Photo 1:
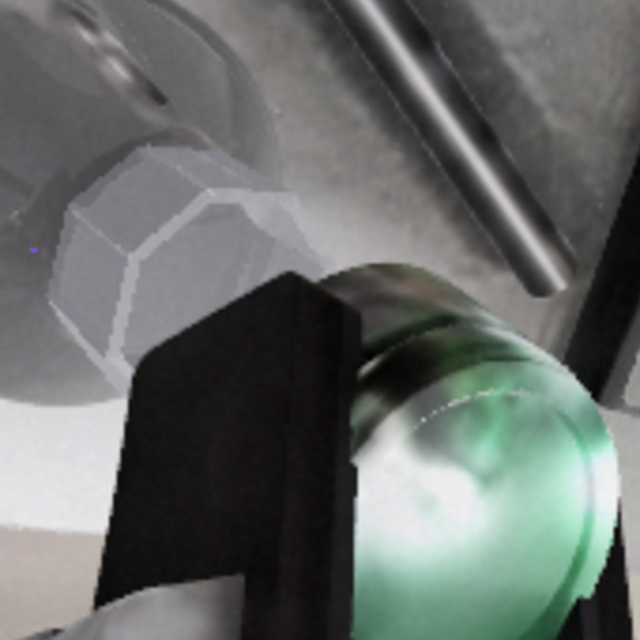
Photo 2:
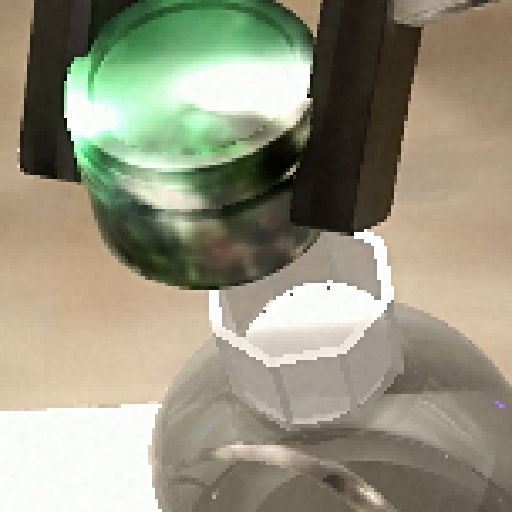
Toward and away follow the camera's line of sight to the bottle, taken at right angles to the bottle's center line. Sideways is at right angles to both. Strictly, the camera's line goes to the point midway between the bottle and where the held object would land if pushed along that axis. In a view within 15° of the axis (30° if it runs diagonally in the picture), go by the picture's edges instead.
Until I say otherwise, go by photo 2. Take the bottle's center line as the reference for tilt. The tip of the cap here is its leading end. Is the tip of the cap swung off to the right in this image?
No.
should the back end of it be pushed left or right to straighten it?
left
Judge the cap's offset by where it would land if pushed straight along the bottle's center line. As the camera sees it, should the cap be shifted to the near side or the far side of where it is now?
the near side
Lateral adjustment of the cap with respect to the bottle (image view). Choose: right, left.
Right
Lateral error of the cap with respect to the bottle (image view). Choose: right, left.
Left
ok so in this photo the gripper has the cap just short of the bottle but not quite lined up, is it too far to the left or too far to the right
too far to the left
